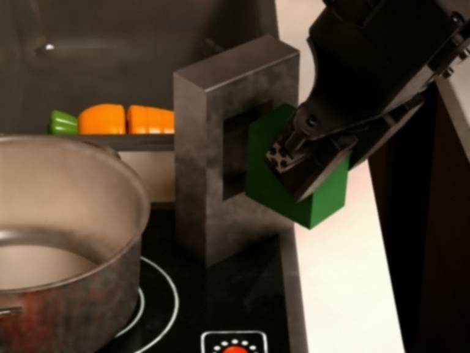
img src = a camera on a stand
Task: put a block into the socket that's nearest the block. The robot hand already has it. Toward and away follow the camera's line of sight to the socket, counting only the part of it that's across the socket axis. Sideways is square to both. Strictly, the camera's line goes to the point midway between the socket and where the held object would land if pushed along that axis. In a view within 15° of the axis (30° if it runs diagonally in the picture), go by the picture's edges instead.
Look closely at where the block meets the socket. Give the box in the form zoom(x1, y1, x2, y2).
zoom(180, 70, 360, 250)
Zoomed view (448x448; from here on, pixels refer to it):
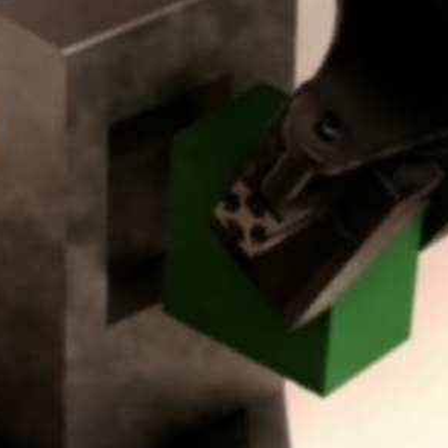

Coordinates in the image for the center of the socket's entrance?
(168, 200)

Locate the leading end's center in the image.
(211, 196)

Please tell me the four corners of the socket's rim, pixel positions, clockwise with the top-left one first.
(107, 125), (231, 72), (227, 271), (106, 327)

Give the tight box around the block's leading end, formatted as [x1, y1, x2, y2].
[161, 79, 262, 313]

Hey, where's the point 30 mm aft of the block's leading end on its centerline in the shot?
(341, 263)

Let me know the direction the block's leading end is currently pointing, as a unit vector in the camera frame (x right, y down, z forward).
[-0.76, -0.40, 0.51]

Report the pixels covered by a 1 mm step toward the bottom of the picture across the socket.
5.5

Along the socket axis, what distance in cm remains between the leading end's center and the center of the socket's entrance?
0.38 cm

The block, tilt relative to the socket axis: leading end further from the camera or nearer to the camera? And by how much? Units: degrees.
Nearer, 9°

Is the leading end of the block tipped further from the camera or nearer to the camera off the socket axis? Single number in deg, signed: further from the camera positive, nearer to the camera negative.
-9

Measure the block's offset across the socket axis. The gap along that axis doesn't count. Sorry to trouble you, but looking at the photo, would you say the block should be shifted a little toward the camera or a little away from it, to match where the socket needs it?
toward

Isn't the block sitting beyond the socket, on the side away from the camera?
Yes

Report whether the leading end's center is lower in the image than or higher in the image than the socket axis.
Higher

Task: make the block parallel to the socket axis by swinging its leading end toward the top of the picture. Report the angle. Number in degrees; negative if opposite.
4

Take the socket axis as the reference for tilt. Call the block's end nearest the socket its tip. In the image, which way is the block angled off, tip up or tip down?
Tip down
